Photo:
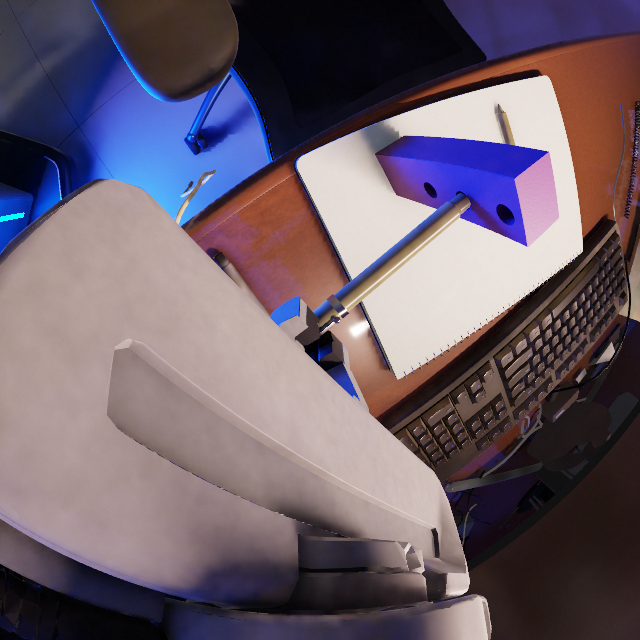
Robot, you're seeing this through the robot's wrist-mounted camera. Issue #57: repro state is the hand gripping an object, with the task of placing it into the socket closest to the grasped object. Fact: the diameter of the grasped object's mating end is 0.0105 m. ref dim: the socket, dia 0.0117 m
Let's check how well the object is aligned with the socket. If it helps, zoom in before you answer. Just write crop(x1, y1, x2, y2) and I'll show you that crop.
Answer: crop(400, 160, 500, 260)
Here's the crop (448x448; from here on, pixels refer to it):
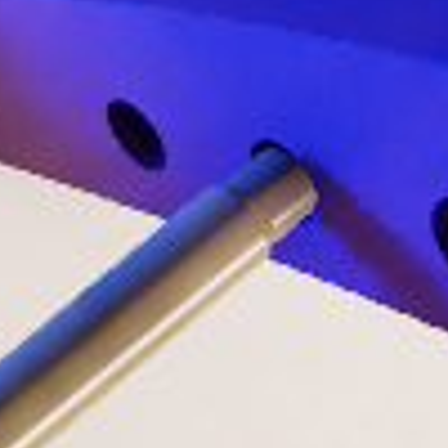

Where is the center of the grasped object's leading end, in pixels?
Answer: (291, 177)

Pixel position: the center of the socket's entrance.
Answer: (285, 181)

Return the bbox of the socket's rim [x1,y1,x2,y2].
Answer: [250, 139, 321, 222]

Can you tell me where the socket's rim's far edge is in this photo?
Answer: (266, 195)

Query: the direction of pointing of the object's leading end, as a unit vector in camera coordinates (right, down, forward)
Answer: [0.76, -0.64, -0.07]

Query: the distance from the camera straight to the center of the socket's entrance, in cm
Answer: 18.2 cm

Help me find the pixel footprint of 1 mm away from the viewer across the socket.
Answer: 4.0

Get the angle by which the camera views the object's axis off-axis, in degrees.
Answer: 60°

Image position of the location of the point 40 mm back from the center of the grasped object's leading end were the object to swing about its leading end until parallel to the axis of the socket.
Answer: (44, 362)

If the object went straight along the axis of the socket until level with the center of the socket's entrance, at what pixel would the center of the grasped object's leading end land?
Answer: (299, 171)

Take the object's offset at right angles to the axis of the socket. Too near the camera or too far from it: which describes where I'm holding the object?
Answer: Too near the camera.

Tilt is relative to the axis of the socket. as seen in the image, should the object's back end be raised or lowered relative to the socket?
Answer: it should be raised.

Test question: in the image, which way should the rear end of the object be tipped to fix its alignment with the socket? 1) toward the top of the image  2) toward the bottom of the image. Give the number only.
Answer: 1

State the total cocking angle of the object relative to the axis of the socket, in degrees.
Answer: 3°
